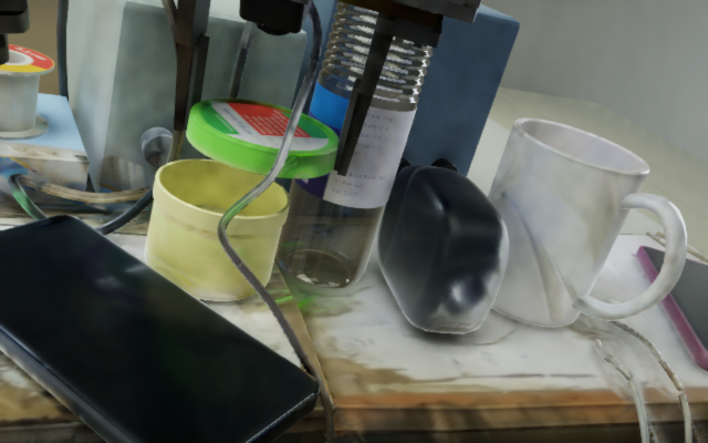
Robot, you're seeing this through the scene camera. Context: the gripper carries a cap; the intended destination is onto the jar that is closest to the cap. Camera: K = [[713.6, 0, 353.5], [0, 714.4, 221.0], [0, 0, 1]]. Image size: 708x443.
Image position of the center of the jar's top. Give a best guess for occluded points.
[224, 186]

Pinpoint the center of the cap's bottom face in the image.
[262, 147]

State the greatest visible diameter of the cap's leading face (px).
152 px

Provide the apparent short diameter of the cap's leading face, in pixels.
50 px

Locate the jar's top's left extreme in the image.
[156, 171]

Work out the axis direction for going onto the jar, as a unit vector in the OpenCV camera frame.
[-0.26, 0.88, 0.39]

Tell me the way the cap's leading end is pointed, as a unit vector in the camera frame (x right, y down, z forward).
[-0.25, 0.88, 0.40]

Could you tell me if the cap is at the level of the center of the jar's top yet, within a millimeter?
no

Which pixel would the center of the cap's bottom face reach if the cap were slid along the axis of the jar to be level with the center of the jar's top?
[252, 190]

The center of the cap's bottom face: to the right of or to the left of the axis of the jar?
right

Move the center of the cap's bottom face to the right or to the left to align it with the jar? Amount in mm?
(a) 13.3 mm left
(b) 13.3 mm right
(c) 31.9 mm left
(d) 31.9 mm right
a

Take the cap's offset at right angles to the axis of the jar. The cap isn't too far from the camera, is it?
Yes, it is.
